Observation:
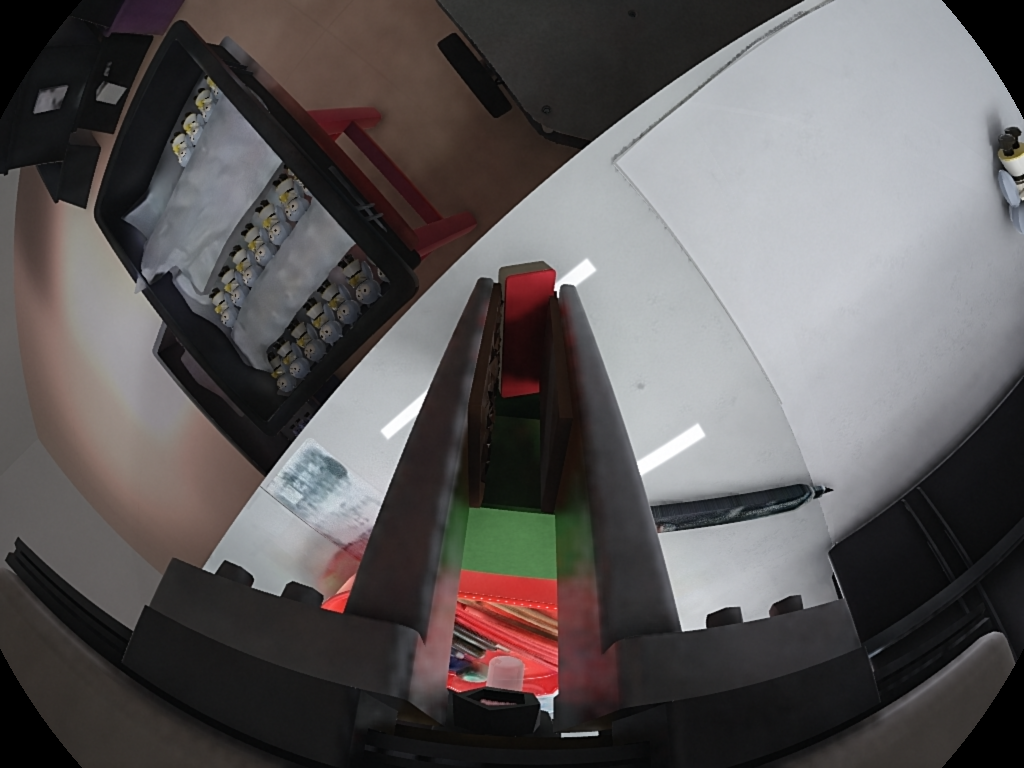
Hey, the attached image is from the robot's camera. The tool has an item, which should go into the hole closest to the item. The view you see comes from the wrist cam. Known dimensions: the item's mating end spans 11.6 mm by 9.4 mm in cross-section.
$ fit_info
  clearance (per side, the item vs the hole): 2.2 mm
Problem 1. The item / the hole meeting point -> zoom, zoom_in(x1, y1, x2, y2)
zoom_in(380, 250, 660, 530)
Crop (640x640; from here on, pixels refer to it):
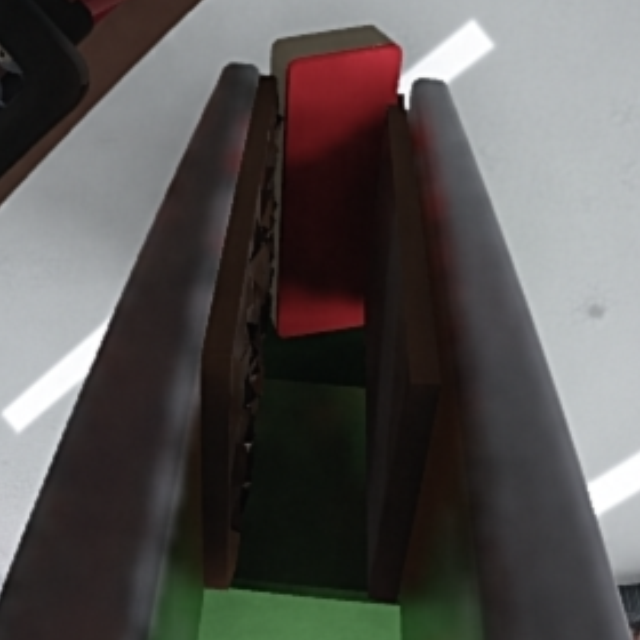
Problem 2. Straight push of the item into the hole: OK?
No. Roll the item 18.6° clockwise, as seen from its tail end. Then slide it straight in.
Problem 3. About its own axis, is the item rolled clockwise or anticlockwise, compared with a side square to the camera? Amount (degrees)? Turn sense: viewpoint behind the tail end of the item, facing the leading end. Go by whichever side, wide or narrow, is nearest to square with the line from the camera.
15.6° anticlockwise
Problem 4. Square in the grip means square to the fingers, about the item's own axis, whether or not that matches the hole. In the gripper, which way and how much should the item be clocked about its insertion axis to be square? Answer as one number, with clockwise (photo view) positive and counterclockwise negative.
15.0°
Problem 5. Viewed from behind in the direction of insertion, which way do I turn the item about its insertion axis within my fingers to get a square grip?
Clockwise
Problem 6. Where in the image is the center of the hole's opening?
[313, 350]
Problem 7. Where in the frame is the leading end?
[314, 314]
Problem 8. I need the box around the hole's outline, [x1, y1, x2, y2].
[240, 315, 379, 389]
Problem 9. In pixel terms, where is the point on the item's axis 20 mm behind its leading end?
[324, 159]
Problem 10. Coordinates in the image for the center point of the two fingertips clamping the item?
[326, 180]
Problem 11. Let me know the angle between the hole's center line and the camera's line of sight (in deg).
56.5
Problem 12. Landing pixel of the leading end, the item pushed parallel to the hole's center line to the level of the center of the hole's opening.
[311, 349]
